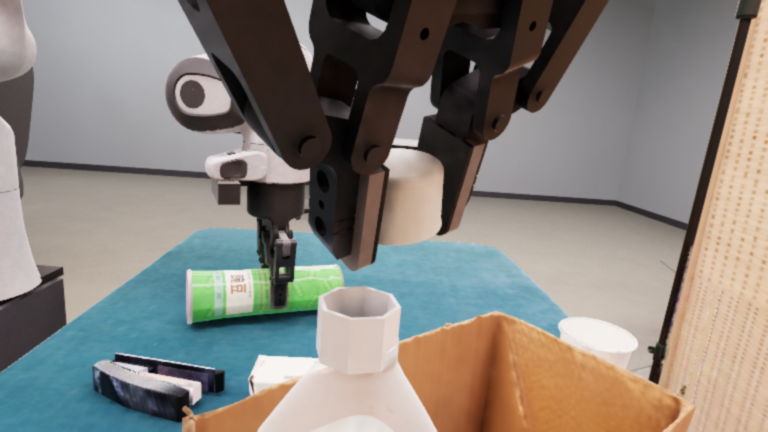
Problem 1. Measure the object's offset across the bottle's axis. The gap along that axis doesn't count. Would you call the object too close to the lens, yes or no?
No
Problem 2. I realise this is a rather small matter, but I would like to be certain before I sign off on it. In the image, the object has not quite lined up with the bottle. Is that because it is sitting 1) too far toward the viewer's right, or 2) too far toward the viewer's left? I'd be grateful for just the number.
1
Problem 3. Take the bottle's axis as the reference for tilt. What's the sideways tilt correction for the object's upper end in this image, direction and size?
Right, 4.4°
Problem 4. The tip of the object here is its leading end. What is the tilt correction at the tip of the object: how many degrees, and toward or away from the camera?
14.1° toward the camera
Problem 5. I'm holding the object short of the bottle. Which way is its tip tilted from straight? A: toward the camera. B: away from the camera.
B
